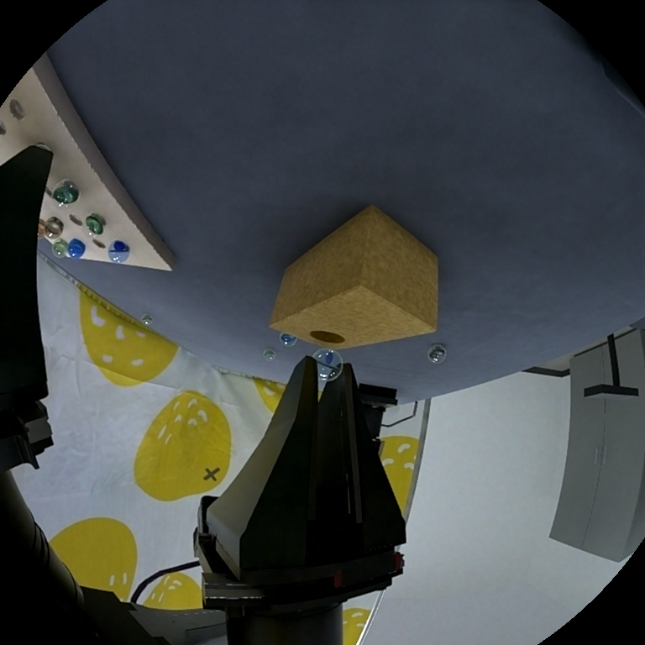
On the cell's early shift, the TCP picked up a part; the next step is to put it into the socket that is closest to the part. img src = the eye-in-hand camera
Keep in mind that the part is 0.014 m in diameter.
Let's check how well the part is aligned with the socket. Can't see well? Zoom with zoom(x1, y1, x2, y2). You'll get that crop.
zoom(280, 320, 380, 420)
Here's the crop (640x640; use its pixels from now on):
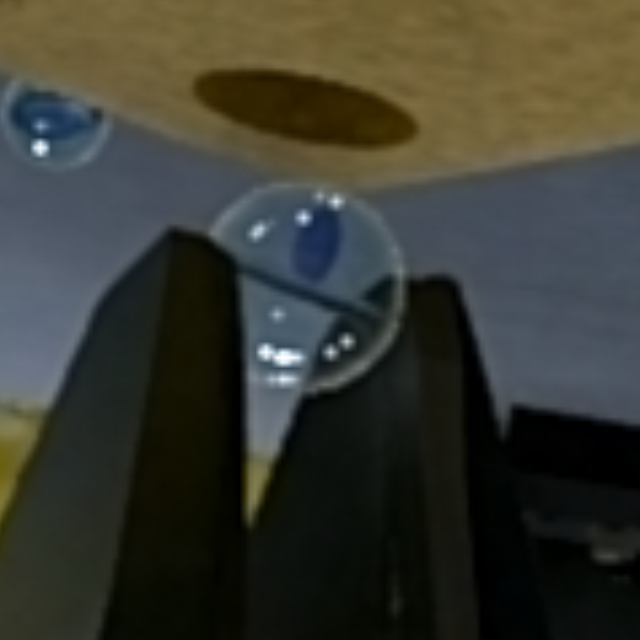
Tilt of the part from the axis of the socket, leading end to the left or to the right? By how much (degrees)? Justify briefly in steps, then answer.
Leading end at [337, 189]
10 mm back along its center line: [283, 327]
If it were straight, that would be at [308, 333]
The difference has a component of 25.6 px to the left
At about 15.01 px/mm, that's 25.6 / 15.01 = 1.7 mm
Its tail end leans asin(1.7 / 10) = 10° that way, so its leading end points to the right
Final answer: 10 degrees right
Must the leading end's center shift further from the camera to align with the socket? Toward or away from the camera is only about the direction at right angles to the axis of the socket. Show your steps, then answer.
Leading end at [337, 189], socket at [304, 110]
Gap along the axis ≈ 4.3 mm
Pushed straight in, it lands at [349, 129]
Its miss has a component of 10.2 px further from the camera
Scale that way ≈ 4.24 px/mm
Offset = 10.2 / 4.24 = 2.4 mm
Final answer: no
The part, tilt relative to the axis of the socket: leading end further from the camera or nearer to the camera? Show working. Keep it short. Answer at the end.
If it were straight, the part would be seen about 76° from end-on
It's seen about 91° from end-on
Its tail end leans 91 - 76 = 15° further from the camera, so its leading end points nearer to the camera
Final answer: nearer
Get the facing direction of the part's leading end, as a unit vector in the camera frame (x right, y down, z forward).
[0.36, -0.93, 0.07]
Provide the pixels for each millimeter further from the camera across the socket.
4.3
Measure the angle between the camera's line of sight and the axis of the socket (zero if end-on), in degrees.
73
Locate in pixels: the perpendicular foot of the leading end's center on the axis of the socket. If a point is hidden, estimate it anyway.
[291, 171]
